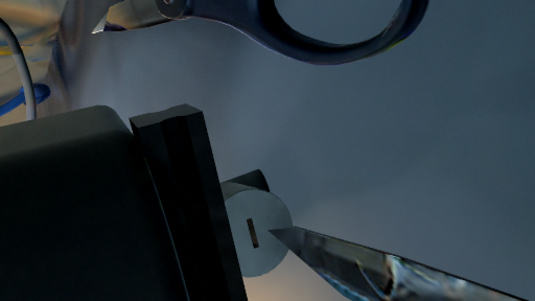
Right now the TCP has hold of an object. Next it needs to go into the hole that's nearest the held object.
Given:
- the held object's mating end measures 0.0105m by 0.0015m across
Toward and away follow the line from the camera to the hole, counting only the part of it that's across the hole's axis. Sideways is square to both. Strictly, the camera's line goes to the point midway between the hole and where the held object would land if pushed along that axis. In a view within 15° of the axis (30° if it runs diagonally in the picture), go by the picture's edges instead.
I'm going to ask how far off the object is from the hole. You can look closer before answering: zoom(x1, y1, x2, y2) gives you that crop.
zoom(230, 170, 340, 280)
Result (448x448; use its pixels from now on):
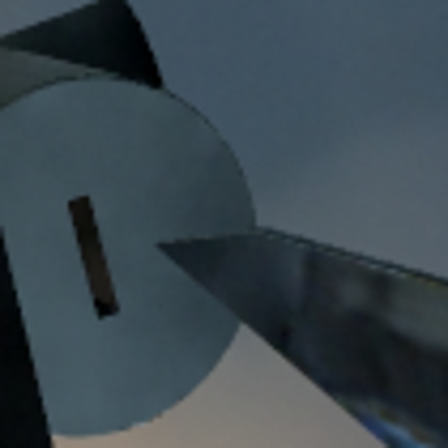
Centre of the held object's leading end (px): x=159, y=242
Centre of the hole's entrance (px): x=93, y=257
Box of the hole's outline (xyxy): [66, 193, 119, 320]
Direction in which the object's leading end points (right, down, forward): [-0.50, -0.10, 0.86]
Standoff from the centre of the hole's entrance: 4.8 mm
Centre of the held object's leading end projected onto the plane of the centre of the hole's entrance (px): x=139, y=233
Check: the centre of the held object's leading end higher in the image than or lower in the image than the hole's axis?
Higher
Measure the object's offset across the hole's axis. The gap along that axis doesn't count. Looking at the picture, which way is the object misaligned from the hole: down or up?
Up
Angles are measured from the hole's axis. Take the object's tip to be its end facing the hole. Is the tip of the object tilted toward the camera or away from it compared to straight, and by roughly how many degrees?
Toward the camera, 9°
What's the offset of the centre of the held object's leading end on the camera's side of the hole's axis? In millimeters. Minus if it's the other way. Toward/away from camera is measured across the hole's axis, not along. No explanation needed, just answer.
-3.2
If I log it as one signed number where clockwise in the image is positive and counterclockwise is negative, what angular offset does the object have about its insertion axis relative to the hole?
14°
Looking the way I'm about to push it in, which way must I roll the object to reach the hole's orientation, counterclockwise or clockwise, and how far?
Counterclockwise, 14°.
